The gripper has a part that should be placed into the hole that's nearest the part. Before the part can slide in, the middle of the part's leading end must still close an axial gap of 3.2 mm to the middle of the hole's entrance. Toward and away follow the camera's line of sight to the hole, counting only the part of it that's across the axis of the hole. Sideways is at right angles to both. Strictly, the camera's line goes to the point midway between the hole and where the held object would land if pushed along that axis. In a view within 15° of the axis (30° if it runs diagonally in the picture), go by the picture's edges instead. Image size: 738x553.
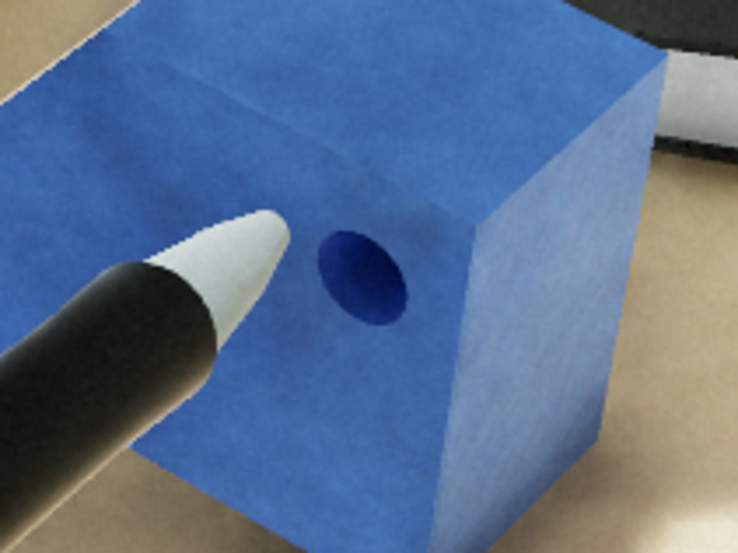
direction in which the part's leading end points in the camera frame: [0.47, -0.38, 0.80]
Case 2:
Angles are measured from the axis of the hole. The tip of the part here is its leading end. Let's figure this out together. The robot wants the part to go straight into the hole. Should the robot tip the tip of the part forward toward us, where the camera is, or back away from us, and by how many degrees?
Forward toward us, 10 degrees.
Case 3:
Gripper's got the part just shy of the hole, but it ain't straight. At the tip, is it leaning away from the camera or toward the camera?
Away
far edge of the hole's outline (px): [334, 301]
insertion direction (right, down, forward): [0.57, -0.47, 0.67]
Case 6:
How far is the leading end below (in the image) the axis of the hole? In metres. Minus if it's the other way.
-0.0075
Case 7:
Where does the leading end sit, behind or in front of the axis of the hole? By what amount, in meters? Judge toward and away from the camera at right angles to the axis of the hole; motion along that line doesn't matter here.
behind, 0.0011 m
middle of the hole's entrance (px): [362, 278]
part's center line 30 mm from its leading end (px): [64, 402]
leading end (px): [269, 231]
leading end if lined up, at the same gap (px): [339, 298]
